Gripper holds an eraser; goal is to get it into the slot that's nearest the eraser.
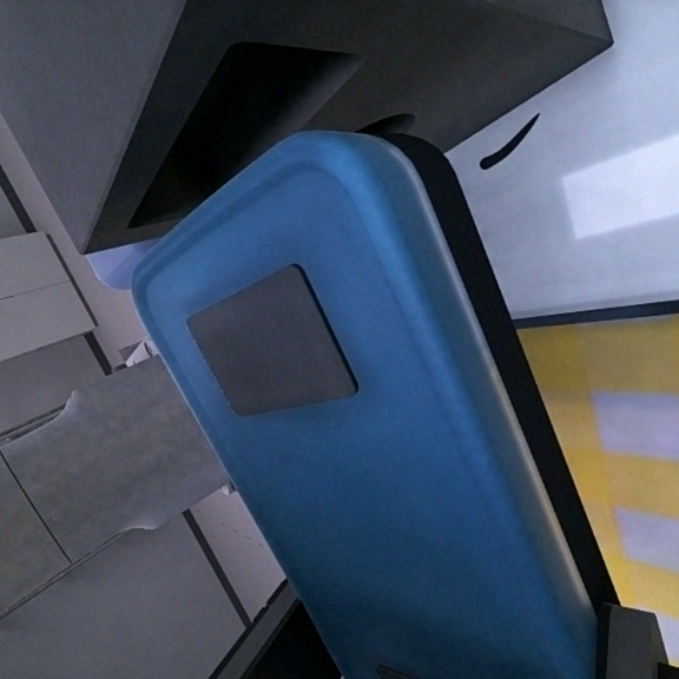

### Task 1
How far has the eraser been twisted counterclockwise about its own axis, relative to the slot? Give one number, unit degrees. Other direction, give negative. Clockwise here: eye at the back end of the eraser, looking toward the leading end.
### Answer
-9
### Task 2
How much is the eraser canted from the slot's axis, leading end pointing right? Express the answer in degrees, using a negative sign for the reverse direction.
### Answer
-1
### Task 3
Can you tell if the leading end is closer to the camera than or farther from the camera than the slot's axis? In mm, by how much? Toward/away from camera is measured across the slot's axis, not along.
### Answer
11.7 mm closer
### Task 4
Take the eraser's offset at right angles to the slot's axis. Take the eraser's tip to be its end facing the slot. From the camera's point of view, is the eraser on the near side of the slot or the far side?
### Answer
The near side.
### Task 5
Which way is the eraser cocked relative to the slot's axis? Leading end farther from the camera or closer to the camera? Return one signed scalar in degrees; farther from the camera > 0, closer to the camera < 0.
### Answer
-1
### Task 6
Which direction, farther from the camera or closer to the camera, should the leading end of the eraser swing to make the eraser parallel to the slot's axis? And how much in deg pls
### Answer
1 deg farther
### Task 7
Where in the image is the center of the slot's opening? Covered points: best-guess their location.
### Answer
(226, 158)
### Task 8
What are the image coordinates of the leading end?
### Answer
(251, 199)
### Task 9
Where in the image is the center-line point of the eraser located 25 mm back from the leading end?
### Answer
(321, 345)
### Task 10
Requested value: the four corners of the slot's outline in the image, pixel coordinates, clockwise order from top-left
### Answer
(231, 40), (372, 54), (223, 209), (124, 230)
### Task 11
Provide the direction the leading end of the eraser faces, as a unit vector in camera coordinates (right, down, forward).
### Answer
[-0.40, -0.90, -0.19]
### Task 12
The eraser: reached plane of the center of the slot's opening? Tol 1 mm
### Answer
no
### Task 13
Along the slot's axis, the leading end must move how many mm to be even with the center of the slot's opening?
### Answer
11.0 mm
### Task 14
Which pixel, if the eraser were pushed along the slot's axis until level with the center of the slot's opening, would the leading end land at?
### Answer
(217, 128)
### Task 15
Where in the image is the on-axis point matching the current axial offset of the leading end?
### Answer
(254, 217)
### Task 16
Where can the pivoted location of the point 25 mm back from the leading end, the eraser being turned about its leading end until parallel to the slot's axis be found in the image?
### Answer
(320, 346)
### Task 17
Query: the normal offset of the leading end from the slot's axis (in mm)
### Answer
11.7
